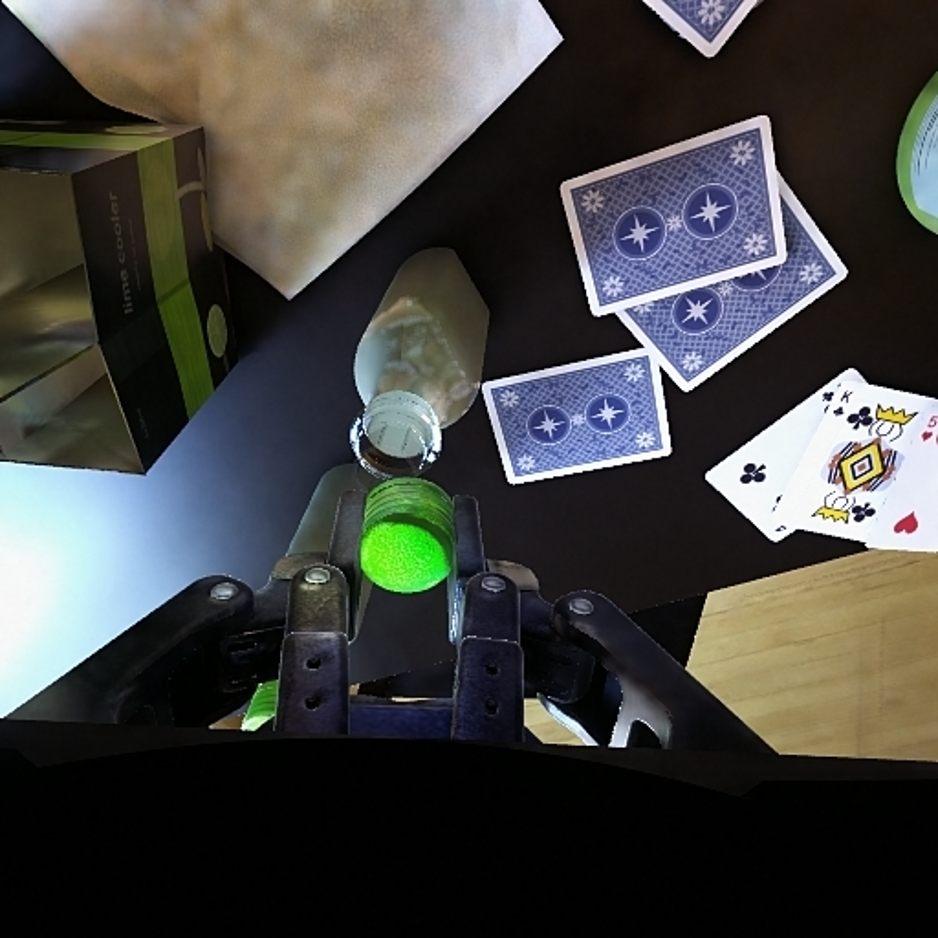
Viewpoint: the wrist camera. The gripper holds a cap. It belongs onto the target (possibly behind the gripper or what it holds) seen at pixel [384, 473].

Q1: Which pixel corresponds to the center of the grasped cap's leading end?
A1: x=408, y=517

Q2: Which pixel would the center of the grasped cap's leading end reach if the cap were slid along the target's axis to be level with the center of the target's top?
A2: x=418, y=477

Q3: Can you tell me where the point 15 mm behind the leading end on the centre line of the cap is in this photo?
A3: x=407, y=549

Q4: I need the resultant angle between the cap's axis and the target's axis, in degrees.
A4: 8°
